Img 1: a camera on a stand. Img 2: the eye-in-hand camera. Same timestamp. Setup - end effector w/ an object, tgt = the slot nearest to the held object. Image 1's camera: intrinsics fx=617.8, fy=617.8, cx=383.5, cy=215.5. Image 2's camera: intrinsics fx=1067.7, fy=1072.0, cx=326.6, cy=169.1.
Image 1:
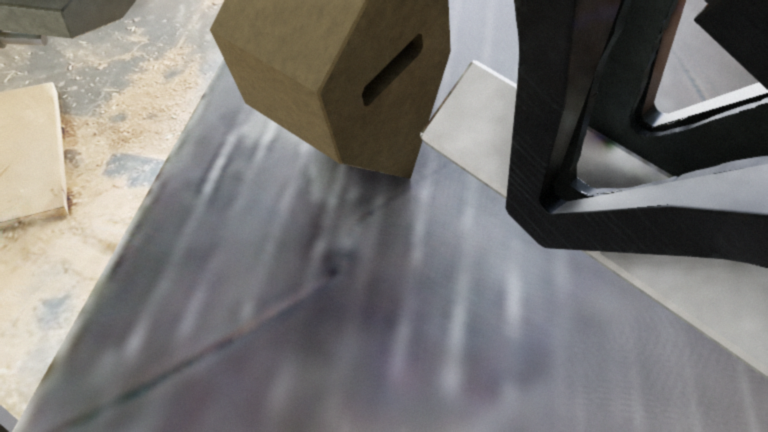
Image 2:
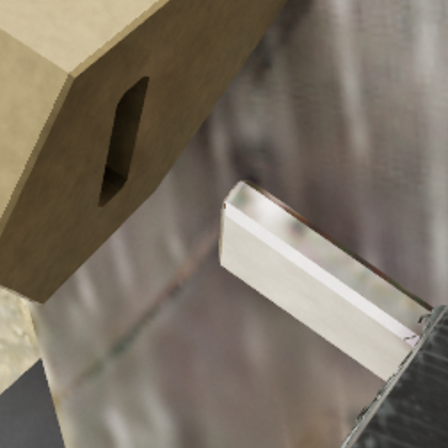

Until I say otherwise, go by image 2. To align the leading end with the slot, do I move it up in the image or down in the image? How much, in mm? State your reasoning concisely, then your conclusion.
Leading end at (223, 217), slot at (122, 144)
Gap along the axis ≈ 15.2 mm
Pushed straight in, it lands at (120, 148)
Its miss has a component of 4.6 px down in the image
Scale that way ≈ 8.35 px/mm
Offset = 4.6 / 8.35 = 0.6 mm
Answer: 0.6 mm up

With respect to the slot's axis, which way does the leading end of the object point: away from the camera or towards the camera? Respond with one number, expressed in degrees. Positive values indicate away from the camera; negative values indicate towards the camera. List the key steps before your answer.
If it were straight, the object would be seen about 79° from end-on
It's seen about 84° from end-on
Its rear end leans 84 - 79 = 5° away from the camera, so its leading end points towards the camera
Answer: -5

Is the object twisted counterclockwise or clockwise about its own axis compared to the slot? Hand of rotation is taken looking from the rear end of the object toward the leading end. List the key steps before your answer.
Across its leading end, its midline runs from (211, 233) to (235, 200)
Matched to the slot, that would run from (212, 230) to (234, 204)
So it's rolled about 19° counterclockwise
Answer: counterclockwise
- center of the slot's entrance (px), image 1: (393, 69)
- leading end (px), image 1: (445, 98)
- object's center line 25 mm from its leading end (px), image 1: (539, 160)
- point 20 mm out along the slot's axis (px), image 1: (464, 107)
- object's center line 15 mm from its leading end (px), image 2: (329, 287)
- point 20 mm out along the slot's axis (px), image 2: (259, 235)
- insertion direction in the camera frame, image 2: [-0.83, -0.53, 0.14]
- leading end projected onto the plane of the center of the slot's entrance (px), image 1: (392, 69)

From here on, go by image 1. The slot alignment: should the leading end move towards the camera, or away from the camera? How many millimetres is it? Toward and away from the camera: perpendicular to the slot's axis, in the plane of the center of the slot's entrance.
0.5 mm away
